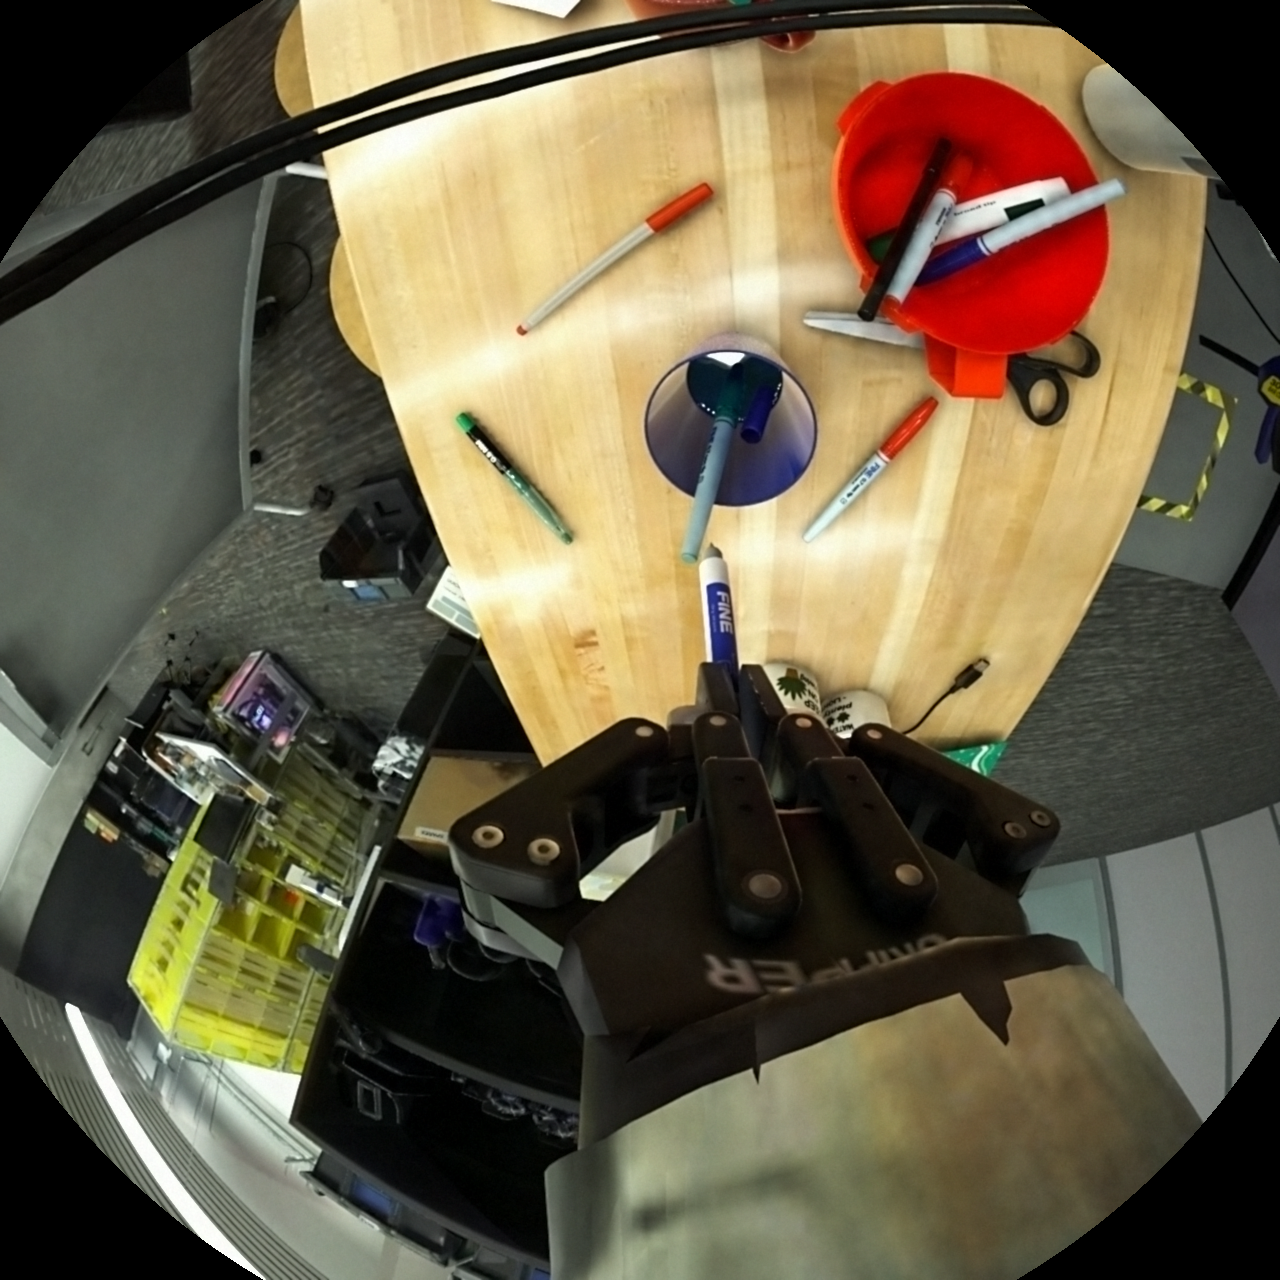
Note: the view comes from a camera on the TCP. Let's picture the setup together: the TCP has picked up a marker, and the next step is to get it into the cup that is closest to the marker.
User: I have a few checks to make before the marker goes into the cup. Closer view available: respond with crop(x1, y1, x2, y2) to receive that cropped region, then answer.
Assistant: crop(570, 260, 970, 660)
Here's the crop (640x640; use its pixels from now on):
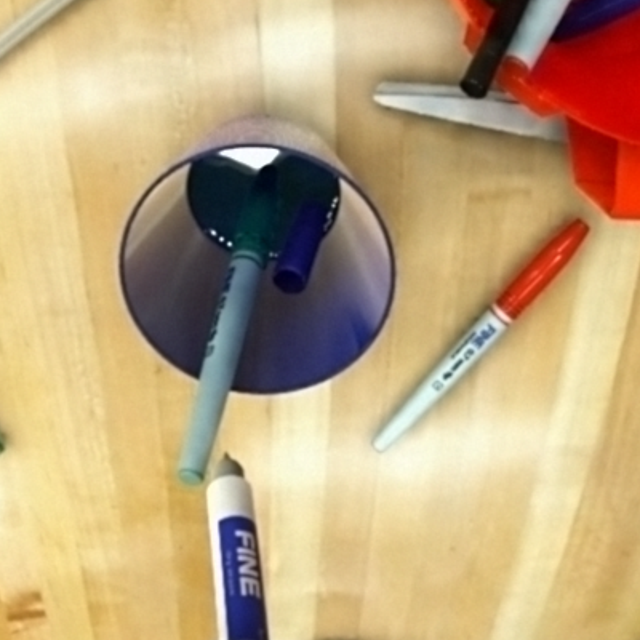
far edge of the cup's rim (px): (244, 390)
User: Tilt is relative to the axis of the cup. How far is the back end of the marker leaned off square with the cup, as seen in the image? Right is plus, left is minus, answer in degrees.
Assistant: 9°
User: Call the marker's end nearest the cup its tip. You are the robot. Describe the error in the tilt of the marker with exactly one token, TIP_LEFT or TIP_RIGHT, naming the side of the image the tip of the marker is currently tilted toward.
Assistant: TIP_LEFT
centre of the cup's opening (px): (256, 277)
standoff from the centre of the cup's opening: 44.7 mm
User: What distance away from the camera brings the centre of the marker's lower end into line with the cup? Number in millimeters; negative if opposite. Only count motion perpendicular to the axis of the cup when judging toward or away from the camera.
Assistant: -32.8
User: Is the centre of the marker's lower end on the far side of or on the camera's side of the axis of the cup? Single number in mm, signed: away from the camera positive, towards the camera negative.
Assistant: 32.8
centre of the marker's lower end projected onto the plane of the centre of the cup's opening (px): (235, 371)
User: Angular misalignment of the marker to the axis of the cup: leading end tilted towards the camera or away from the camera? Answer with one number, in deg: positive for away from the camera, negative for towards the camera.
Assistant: -7
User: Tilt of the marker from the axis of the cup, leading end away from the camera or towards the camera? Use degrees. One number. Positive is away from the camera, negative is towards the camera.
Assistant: -7
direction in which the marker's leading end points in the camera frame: [0.02, -0.80, 0.60]
